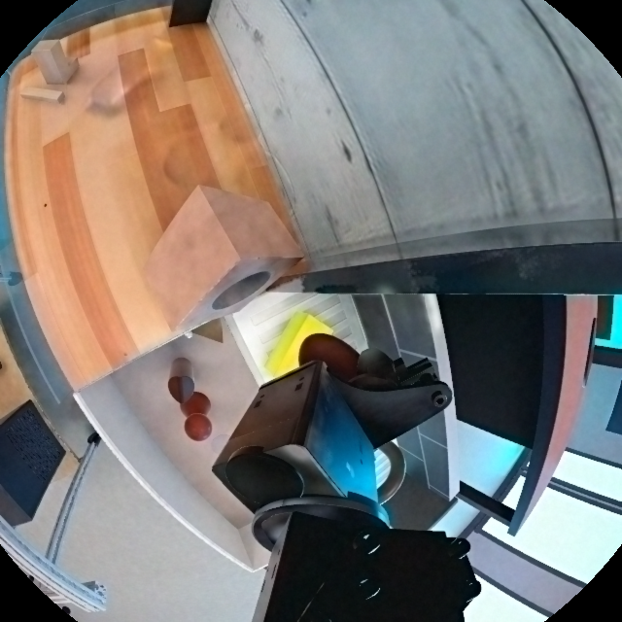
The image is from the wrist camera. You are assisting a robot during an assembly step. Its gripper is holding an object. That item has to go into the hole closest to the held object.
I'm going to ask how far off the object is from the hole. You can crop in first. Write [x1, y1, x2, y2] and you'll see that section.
[170, 220, 400, 450]
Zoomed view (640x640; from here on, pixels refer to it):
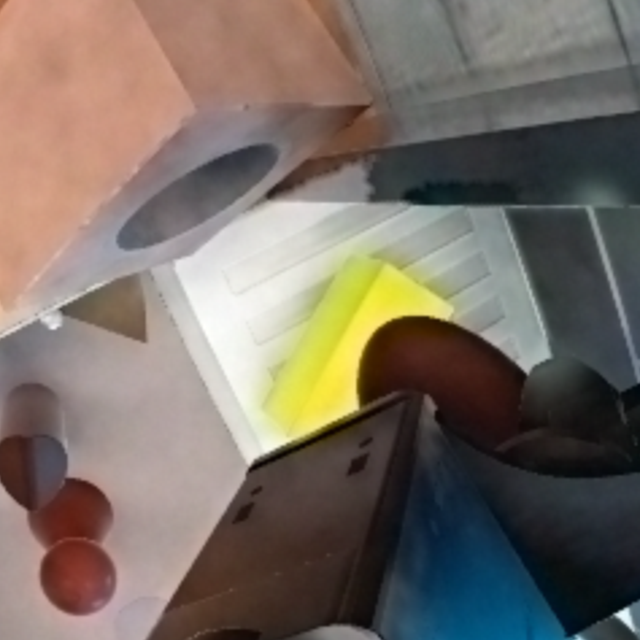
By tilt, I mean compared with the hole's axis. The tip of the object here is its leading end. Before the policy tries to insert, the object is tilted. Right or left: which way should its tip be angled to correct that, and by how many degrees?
Right, 4 degrees
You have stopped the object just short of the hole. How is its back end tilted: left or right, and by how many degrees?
Right, 4°
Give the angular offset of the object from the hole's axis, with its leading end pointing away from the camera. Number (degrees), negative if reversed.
-10
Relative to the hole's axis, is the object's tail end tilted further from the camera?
yes
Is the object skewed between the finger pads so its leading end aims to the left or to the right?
left
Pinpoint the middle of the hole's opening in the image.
(199, 199)
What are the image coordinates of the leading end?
(381, 325)
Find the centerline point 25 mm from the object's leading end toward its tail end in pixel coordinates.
(449, 417)
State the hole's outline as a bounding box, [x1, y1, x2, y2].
[116, 143, 279, 249]
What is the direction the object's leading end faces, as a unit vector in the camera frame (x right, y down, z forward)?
[-0.58, -0.81, -0.11]
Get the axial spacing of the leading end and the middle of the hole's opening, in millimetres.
43.5 mm
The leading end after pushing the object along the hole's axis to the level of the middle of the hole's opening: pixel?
(272, 152)
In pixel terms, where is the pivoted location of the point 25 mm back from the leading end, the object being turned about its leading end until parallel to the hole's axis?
(445, 426)
